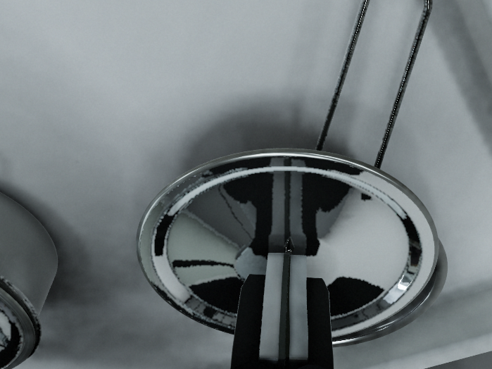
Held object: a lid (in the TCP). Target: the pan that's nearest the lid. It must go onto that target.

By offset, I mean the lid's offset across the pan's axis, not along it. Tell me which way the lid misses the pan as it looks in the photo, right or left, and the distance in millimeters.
Left, 10.7 millimeters
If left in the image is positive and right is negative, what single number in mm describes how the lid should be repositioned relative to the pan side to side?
-10.7 mm
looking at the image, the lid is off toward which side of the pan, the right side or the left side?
the left side
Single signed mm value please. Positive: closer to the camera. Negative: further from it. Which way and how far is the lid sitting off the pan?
26.4
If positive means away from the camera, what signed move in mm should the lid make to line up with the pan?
+26.4 mm
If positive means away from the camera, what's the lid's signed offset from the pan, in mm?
-26.4 mm
